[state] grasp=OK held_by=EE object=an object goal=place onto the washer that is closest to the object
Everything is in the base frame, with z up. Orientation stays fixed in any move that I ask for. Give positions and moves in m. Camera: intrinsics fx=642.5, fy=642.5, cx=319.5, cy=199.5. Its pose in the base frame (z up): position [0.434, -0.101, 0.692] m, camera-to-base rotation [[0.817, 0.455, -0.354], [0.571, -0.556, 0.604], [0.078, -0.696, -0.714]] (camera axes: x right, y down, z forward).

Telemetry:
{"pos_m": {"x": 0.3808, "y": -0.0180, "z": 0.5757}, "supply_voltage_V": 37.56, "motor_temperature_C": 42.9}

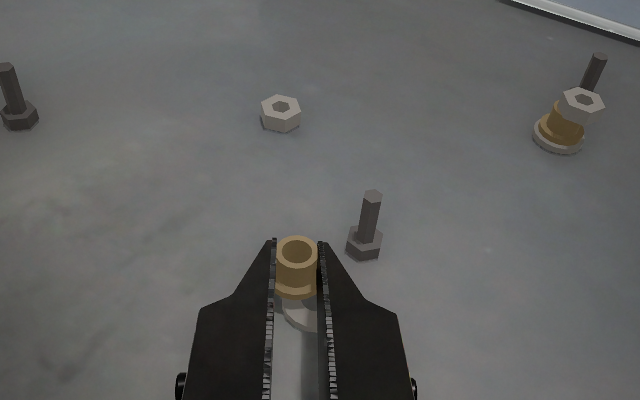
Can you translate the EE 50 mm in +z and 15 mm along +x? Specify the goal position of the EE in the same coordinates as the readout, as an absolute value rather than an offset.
{"x": 0.3958, "y": -0.0180, "z": 0.6257}
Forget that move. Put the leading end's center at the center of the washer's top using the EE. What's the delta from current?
{"x": 0.0063, "y": -0.0002, "z": -0.0035}
